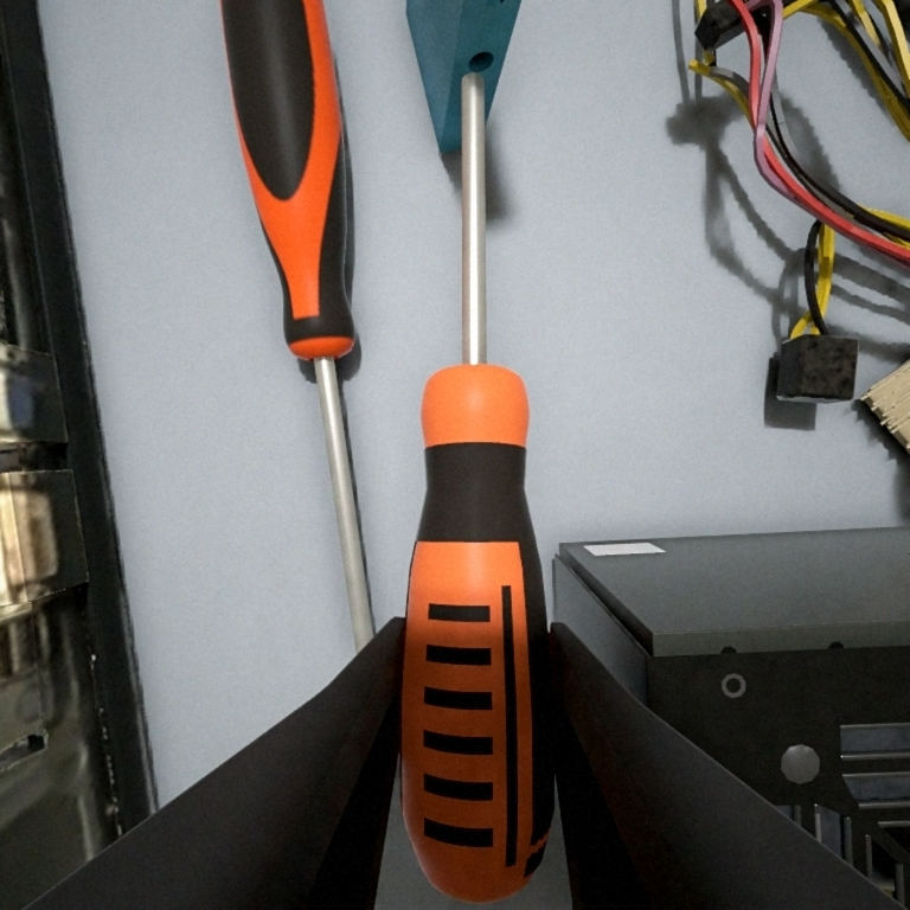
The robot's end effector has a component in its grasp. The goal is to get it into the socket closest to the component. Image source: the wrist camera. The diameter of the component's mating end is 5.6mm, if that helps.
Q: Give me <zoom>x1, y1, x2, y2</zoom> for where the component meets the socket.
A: <zoom>410, 10, 580, 180</zoom>
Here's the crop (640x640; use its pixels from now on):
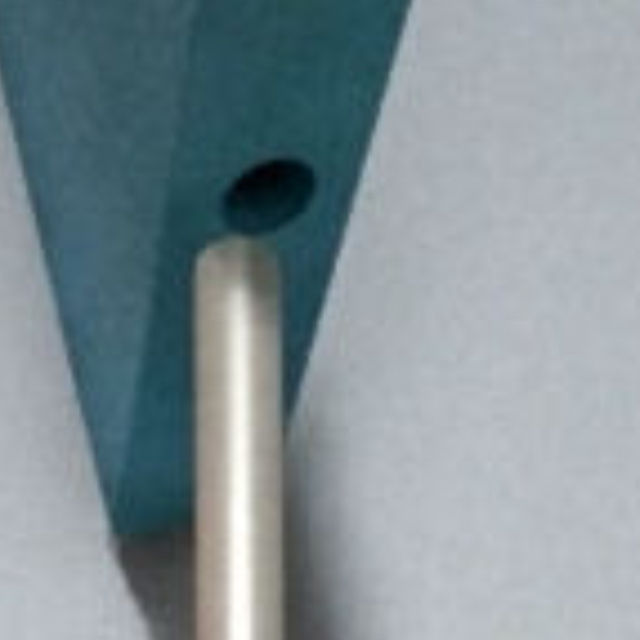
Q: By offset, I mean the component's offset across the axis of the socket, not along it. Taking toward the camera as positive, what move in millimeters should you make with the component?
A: -2 mm
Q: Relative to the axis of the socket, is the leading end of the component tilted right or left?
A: right
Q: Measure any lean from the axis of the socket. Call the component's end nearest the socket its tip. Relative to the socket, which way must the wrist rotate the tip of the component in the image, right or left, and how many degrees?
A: Left, 11 degrees
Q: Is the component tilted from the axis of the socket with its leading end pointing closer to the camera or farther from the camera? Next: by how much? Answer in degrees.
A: 11 degrees farther
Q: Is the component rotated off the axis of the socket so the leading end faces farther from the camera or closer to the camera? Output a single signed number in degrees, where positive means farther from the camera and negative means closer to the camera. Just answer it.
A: +11
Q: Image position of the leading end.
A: [237, 270]
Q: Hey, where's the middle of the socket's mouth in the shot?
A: [268, 197]
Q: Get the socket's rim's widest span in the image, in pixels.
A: 103
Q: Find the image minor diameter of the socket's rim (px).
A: 67
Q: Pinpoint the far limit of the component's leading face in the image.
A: [244, 304]
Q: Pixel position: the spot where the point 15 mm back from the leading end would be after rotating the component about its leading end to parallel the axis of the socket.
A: [291, 489]
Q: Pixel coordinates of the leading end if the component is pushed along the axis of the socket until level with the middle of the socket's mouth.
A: [218, 192]
